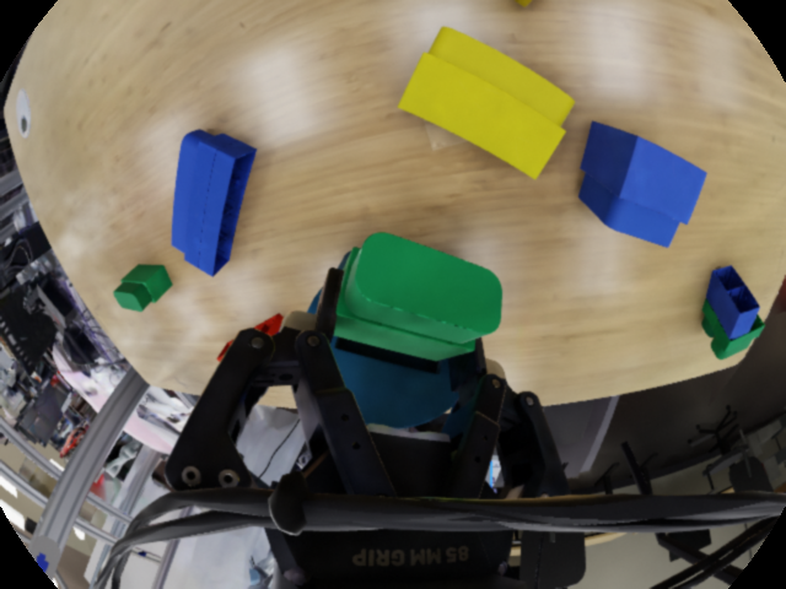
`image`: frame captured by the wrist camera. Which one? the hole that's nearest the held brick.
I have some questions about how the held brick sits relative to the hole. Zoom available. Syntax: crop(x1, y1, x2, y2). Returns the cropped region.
crop(280, 200, 500, 420)
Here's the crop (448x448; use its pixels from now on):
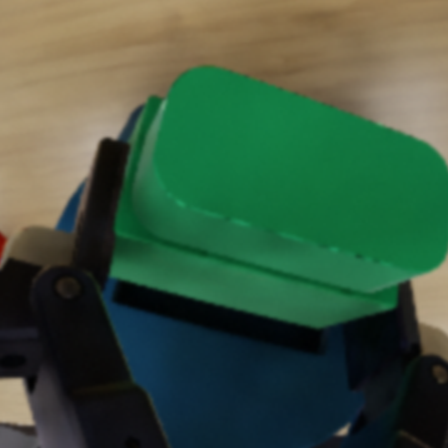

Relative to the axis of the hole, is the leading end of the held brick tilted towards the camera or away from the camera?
away

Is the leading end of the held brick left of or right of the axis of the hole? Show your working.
Leading end at (222, 245), hole at (231, 277)
Gap along the axis ≈ 26.6 mm
Pushed straight in, it lands at (212, 276)
Its miss has a component of 17.7 px left
Scale that way ≈ 3.31 px/mm
Offset = 17.7 / 3.31 = 5.3 mm
Answer: left

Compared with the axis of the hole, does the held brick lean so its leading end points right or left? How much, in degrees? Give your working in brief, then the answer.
Leading end at (222, 245)
50 mm back along its center line: (302, 184)
If it were straight, that would be at (249, 152)
The difference has a component of 60.3 px right
At about 5.25 px/mm, that's 60.3 / 5.25 = 11.5 mm
Its tail end leans asin(11.5 / 50) = 13° that way, so its leading end points left
Answer: 13° left

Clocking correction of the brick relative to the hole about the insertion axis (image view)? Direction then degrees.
CW 4 deg

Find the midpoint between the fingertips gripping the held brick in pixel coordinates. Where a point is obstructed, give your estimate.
(243, 201)

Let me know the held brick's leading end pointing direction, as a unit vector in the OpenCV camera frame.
[-0.32, 0.31, 0.90]
